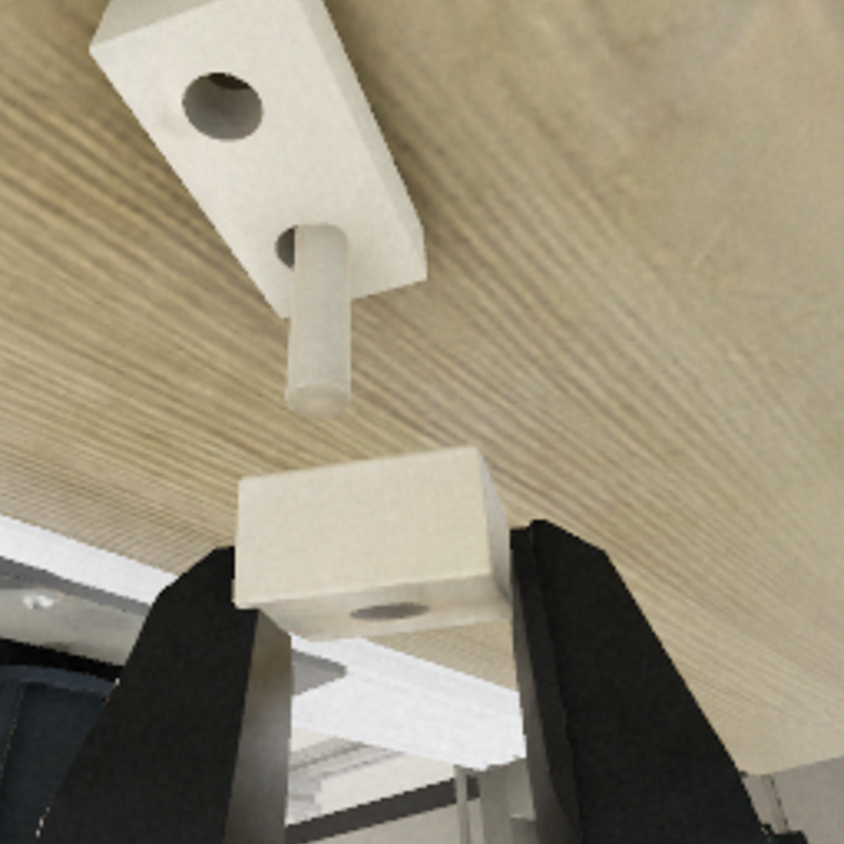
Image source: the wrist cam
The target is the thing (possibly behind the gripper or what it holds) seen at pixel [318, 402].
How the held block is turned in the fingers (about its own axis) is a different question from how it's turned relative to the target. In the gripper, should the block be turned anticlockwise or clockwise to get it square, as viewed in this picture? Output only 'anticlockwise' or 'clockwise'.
clockwise
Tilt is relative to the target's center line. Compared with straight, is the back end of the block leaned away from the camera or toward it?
Away from the camera
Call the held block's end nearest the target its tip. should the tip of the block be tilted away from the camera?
yes
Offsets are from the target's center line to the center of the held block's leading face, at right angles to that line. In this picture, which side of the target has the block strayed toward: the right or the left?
It has strayed toward the right.
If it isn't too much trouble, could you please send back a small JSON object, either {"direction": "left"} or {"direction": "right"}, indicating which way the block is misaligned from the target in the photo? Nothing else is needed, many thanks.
{"direction": "right"}
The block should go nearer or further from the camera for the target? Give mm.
Nearer, 3 mm.
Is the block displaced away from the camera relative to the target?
Yes
